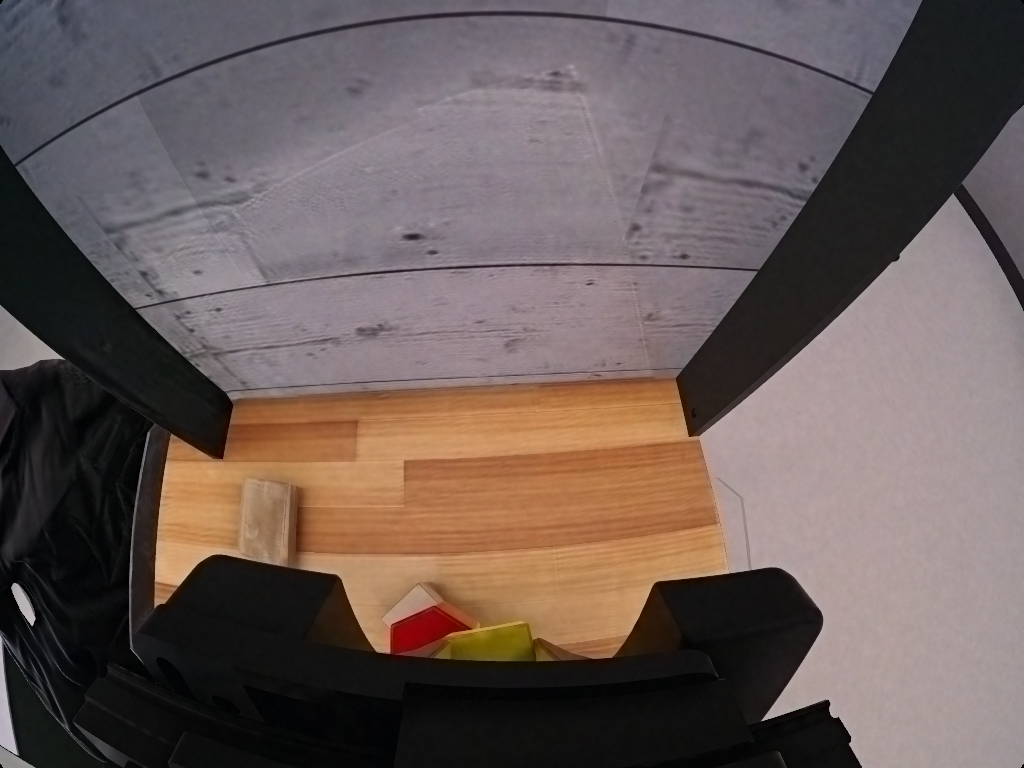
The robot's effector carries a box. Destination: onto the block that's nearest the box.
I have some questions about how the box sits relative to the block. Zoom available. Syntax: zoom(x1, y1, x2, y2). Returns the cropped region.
zoom(320, 458, 630, 768)
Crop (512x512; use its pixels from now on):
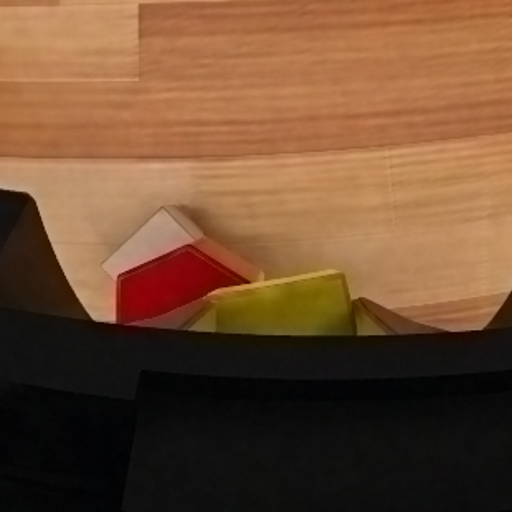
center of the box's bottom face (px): (287, 338)
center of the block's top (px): (185, 321)
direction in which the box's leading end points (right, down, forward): [-0.04, 0.49, 0.87]
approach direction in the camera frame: [-0.04, 0.42, 0.91]
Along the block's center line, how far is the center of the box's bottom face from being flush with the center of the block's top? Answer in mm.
Unclear from nearly end-on: about 14 to 35 mm. A look from the side would settle it.
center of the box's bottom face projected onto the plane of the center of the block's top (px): (287, 324)
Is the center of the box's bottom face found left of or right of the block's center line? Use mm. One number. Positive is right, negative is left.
+26
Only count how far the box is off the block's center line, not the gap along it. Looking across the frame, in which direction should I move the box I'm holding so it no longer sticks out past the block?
To the left.
